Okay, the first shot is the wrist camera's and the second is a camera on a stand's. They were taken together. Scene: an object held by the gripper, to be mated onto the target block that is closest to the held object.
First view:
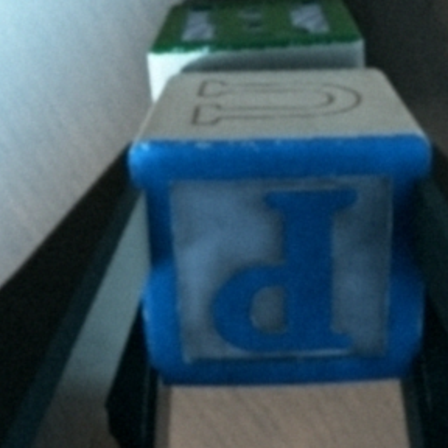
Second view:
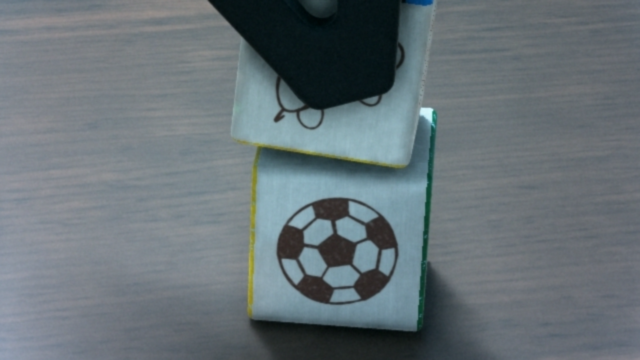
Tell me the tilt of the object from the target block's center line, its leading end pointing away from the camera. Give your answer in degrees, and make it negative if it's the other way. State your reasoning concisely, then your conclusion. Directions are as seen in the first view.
Leading end at (276, 173)
30 mm back along its center line: (282, 274)
If it were straight, that would be at (286, 292)
The difference has a component of 17.2 px toward the camera
At about 7.68 px/mm, that's 17.2 / 7.68 = 2.2 mm
Its rear end leans asin(2.2 / 30) = 4° that way, so its leading end points away from the camera
Final answer: 4

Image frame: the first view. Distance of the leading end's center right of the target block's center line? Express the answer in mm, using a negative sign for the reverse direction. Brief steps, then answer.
Leading end at (276, 173), target block at (262, 144)
Gap along the axis ≈ 2.8 mm
Pushed straight on, it lands at (276, 165)
Its miss has a component of 12.6 px right
Scale that way ≈ 6.91 px/mm
Offset = 12.6 / 6.91 = 1.8 mm
Final answer: 1.8

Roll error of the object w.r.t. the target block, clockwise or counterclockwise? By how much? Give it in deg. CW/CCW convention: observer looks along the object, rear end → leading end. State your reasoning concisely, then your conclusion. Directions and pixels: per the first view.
Across its leading end, its midline runs from (169, 174) to (383, 169)
Matched to the target block, that would run from (170, 179) to (383, 164)
So it's rolled about 3° clockwise
Final answer: 3 degrees clockwise

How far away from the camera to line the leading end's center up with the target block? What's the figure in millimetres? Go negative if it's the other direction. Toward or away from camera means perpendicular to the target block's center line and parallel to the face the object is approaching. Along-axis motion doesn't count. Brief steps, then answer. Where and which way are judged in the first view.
The first view: leading end at (276, 173), target block at (262, 144)
The second view: leading end at (328, 122), target block at (347, 134)
Let g be the gap along the axis, d the offset away from the first view's camera, and s the offset to the right in the first view
s ≈ 1.8 mm
In the first view it looks 4.1 mm out along the axis: 0.4 g + 0.92 d - 0.02 s = 4.1
In the second view it looks 1.9 mm out along the axis: 0.91 g + 0.02 d - 0.41 s = 1.9
Solving: g = 2.8 mm, d = 3.3 mm
Final answer: -3.3
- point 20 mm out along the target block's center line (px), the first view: (264, 210)
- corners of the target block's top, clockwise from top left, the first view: (146, 49), (362, 35), (368, 227), (170, 241)
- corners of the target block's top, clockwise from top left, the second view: (268, 94), (438, 105), (433, 177), (251, 164)
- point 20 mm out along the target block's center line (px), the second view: (353, 27)
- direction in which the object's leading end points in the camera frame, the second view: [-0.12, 0.90, 0.43]
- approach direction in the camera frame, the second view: [-0.04, 0.90, 0.43]
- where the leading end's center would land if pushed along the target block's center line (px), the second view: (327, 136)
